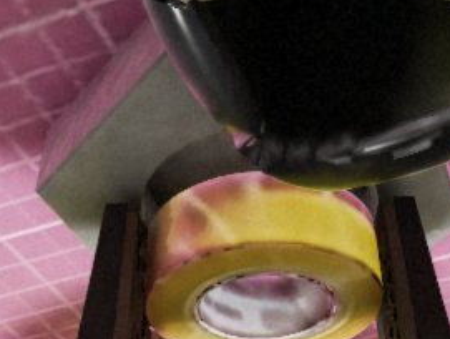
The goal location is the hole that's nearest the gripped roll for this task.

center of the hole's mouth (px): (261, 211)
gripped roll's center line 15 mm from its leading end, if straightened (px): (264, 302)
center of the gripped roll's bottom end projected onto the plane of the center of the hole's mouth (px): (261, 218)
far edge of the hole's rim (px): (263, 279)
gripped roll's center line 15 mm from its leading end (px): (265, 305)
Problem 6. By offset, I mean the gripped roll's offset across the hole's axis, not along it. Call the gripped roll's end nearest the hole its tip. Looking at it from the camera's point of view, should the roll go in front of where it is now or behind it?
front
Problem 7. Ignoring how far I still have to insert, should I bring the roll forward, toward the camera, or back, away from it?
I should bring it forward.
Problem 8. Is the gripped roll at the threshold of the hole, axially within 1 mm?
no
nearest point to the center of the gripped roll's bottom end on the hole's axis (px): (261, 231)
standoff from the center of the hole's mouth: 5.3 mm
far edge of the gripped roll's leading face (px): (264, 294)
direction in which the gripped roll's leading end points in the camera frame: [-0.07, -0.80, 0.59]
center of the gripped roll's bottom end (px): (262, 238)
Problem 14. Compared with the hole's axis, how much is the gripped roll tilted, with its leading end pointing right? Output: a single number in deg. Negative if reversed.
0
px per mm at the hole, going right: 5.0
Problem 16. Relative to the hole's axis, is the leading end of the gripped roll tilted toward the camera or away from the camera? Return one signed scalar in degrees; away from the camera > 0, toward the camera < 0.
-5
